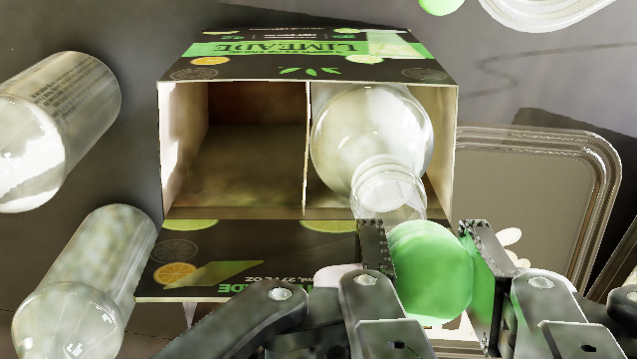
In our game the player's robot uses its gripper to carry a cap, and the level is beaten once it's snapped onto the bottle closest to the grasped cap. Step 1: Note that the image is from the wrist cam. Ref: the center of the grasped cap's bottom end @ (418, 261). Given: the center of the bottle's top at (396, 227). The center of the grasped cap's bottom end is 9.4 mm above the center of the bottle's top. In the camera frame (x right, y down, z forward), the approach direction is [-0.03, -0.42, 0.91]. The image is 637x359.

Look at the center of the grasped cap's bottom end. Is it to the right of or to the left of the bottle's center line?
Right

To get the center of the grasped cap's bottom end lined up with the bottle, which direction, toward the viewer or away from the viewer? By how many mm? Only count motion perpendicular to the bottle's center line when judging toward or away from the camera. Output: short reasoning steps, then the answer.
Leading end at (418, 261), bottle at (396, 227)
Gap along the axis ≈ 9.4 mm
Pushed straight on, it lands at (412, 244)
Its miss has a component of 20.8 px away from the viewer
Scale that way ≈ 2.83 px/mm
Offset = 20.8 / 2.83 = 7.3 mm
=> 7.3 mm toward

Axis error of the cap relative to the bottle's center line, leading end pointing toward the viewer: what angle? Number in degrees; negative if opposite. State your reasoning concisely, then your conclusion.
Leading end at (418, 261)
10 mm back along its center line: (424, 272)
If it were straight, that would be at (425, 281)
The difference has a component of 7.8 px toward the viewer
At about 3.02 px/mm, that's 7.8 / 3.02 = 2.6 mm
Its rear end leans asin(2.6 / 10) = 15° that way, so its leading end points away from the viewer
=> -15
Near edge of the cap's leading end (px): (405, 221)
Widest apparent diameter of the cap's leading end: 87 px
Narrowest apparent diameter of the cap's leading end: 82 px
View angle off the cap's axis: 20°
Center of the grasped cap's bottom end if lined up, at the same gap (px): (401, 244)
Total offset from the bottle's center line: 8.0 mm
